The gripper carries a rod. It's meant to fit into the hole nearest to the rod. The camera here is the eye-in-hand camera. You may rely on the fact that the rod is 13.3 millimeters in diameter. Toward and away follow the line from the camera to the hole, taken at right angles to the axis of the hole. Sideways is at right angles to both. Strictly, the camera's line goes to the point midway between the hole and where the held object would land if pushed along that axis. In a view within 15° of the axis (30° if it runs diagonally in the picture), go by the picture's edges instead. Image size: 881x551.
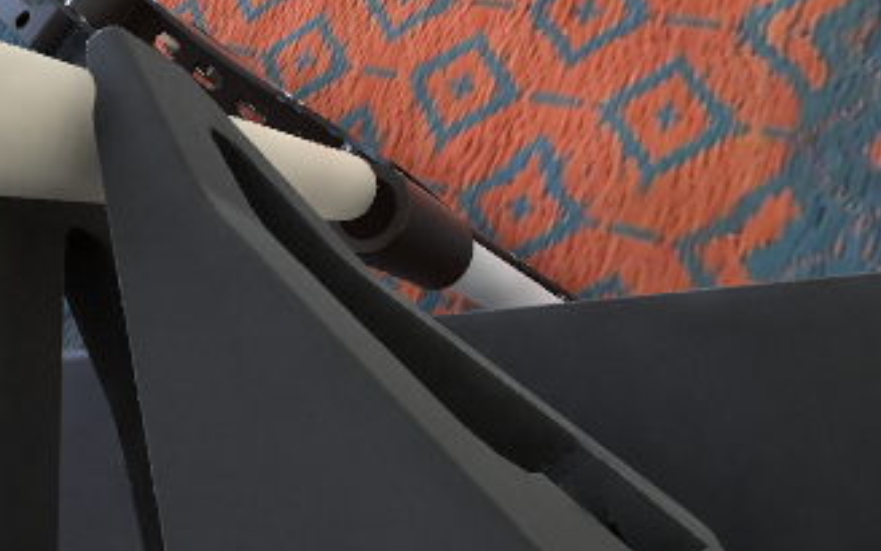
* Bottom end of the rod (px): (344, 187)
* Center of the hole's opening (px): (367, 208)
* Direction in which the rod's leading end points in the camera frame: [0.22, 0.19, 0.96]
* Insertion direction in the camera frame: [0.43, 0.42, 0.80]
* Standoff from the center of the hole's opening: 4.8 mm
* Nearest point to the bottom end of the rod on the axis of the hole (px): (356, 201)
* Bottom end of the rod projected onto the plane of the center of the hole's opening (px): (355, 193)
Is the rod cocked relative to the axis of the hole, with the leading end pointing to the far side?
Yes
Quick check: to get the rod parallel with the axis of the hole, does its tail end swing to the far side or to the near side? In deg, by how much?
Far side, 19°
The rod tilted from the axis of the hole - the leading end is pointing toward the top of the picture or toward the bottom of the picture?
Up
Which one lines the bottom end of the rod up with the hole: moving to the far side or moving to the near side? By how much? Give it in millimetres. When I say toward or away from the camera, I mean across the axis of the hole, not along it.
Near side, 4.3 mm
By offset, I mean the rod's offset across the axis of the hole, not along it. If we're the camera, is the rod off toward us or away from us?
away from us
